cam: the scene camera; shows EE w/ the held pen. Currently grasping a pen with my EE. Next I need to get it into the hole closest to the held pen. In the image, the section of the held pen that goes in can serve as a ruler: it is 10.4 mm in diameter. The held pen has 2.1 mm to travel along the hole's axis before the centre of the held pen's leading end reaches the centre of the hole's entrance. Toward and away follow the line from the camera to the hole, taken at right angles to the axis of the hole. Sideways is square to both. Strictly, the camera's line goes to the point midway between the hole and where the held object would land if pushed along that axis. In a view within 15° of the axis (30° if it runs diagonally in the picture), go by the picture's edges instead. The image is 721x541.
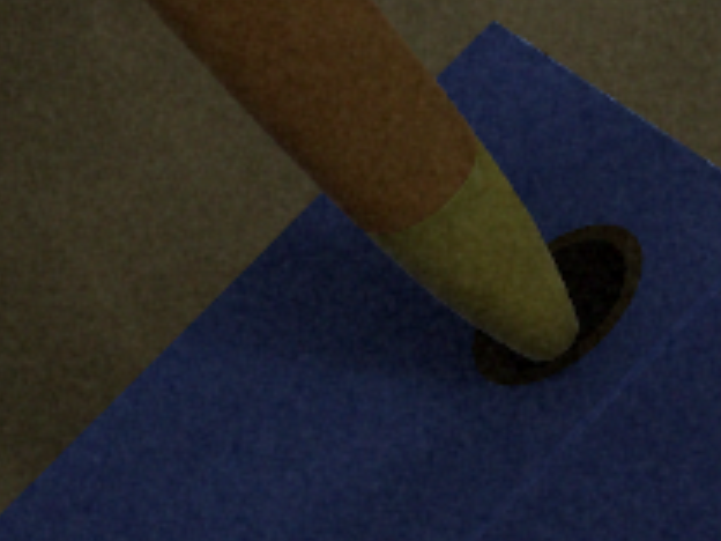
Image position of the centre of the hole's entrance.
(557, 304)

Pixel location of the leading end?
(555, 340)

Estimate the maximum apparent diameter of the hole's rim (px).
166

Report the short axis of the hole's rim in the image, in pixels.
89

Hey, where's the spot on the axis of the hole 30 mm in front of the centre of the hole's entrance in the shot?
(285, 10)

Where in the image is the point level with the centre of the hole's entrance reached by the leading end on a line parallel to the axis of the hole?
(573, 359)

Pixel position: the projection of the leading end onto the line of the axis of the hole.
(539, 284)

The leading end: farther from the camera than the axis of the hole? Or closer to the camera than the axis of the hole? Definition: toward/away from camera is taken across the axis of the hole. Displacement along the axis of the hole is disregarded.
Closer

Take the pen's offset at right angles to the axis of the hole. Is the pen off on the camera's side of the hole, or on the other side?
the camera's side

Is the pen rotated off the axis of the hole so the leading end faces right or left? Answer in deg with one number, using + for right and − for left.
-2
